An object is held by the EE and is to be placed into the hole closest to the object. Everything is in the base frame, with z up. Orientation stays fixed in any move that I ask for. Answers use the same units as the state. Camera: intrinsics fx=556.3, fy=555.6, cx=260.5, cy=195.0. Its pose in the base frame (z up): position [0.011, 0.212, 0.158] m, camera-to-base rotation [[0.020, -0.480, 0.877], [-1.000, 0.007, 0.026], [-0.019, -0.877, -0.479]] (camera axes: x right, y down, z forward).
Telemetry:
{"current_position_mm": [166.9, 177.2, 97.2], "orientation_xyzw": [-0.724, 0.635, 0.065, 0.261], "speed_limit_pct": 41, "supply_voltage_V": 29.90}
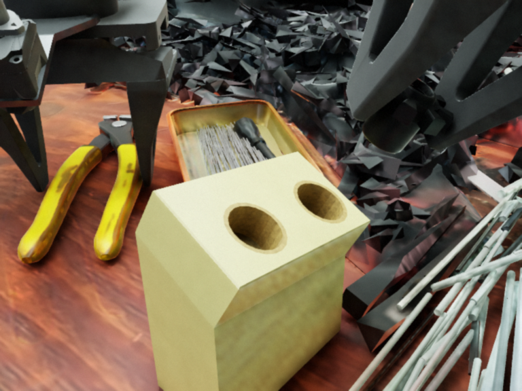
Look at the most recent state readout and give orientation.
[-0.724, 0.635, 0.065, 0.261]
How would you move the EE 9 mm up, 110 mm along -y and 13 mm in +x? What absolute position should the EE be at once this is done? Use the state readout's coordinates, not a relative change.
[179.9, 67.2, 106.2]
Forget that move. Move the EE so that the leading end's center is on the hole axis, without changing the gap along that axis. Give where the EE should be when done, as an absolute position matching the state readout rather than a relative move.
[175.1, 178.4, 99.2]
